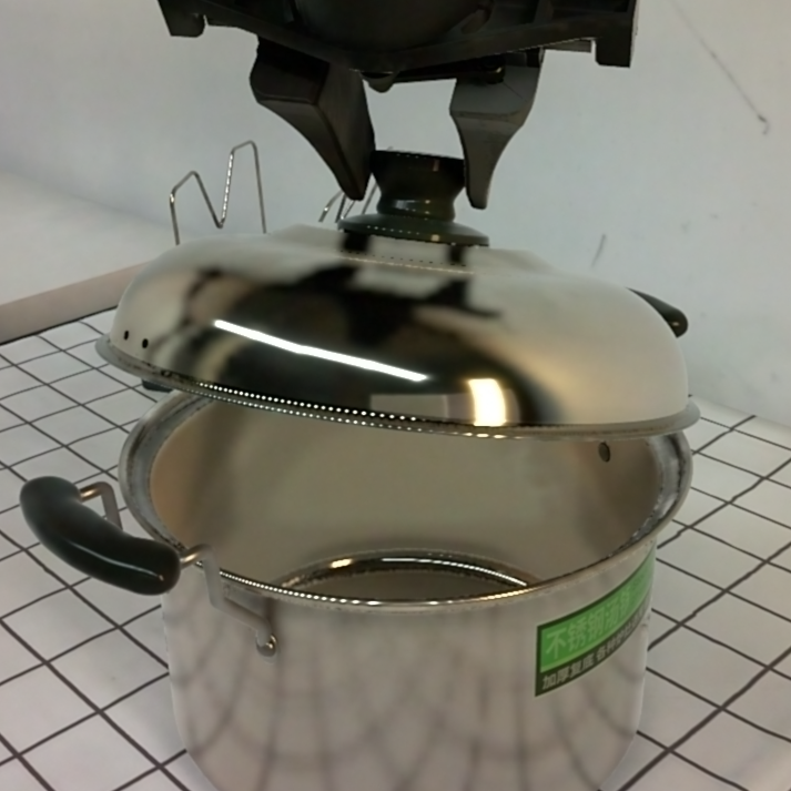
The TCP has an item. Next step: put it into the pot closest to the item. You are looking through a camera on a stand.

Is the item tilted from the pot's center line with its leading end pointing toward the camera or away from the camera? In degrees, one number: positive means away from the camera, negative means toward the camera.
-15
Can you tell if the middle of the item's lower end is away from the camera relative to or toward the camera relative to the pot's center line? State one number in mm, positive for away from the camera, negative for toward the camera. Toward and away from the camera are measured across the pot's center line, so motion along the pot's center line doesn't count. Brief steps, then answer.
Leading end at (398, 371), pot at (404, 438)
Gap along the axis ≈ 42.0 mm
Pushed straight in, it lands at (399, 472)
Its miss has a component of 33.3 px toward the camera
Scale that way ≈ 1.21 px/mm
Offset = 33.3 / 1.21 = 27.5 mm
Answer: -27.5
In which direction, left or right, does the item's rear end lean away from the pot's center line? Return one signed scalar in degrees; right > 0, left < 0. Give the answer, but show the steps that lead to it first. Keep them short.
Leading end at (398, 371)
50 mm back along its center line: (413, 234)
If it were straight, that would be at (396, 240)
The difference has a component of 17.8 px right
At about 2.84 px/mm, that's 17.8 / 2.84 = 6.3 mm
Its rear end leans asin(6.3 / 50) = 7° that way, so its leading end points left
Answer: 7
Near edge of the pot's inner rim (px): (406, 597)
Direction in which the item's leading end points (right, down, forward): [-0.11, 0.98, 0.18]
